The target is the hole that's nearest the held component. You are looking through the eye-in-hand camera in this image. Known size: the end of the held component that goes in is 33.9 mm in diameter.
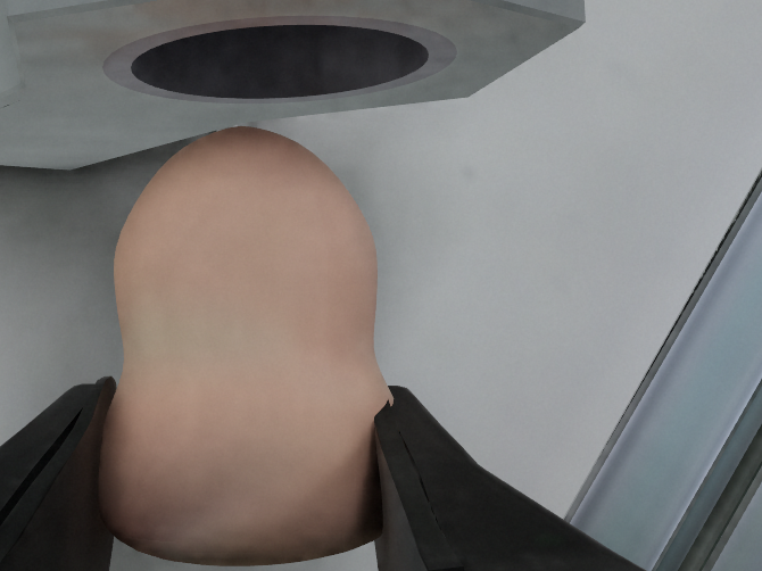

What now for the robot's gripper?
Shift the held component 5 mm right and 7 mm closer to the camera. Then push it straight in.

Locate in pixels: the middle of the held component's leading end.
(239, 125)

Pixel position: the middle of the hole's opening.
(280, 66)

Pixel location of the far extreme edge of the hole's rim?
(278, 98)

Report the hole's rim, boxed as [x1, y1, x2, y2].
[132, 25, 427, 98]

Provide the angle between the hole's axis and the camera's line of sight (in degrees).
76

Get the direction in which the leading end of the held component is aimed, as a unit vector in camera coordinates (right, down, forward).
[-0.05, -1.00, 0.06]

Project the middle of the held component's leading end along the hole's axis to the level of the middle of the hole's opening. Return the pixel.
(237, 80)

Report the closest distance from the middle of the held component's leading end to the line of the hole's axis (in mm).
9
